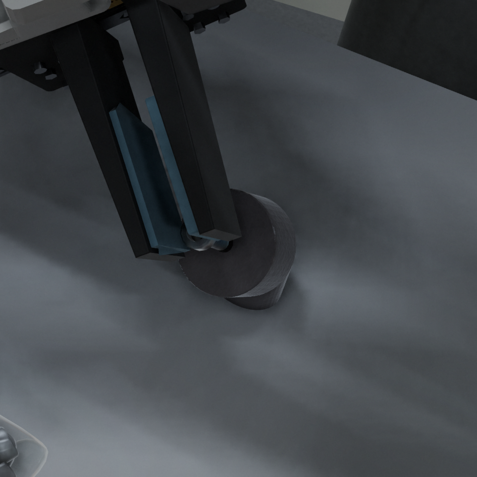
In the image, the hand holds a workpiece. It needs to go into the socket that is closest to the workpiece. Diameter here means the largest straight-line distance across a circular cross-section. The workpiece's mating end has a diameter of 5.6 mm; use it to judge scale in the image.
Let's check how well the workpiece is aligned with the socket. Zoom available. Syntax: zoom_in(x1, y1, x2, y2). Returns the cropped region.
zoom_in(170, 180, 270, 280)
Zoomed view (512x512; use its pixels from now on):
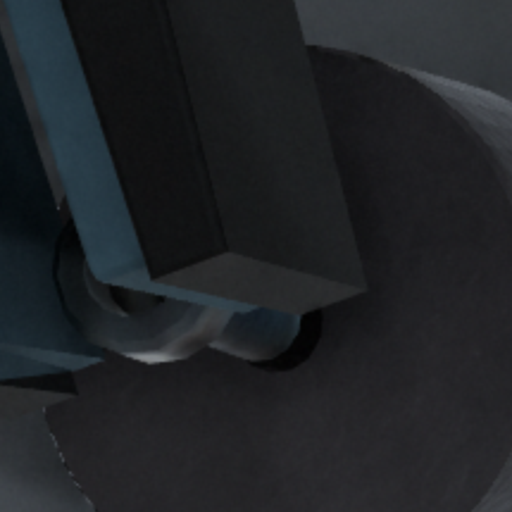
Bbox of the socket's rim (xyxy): [230, 272, 322, 371]
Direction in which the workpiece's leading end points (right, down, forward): [0.26, 0.11, 0.96]
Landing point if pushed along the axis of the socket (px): x=275, y=319
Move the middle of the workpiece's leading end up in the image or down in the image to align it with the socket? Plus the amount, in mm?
0.1 mm down
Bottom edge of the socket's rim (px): x=270, y=372
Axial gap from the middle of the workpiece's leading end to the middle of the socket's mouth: 2.3 mm
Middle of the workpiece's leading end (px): x=260, y=317
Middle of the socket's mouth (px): x=276, y=322
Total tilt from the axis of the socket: 9°
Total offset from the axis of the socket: 0.2 mm
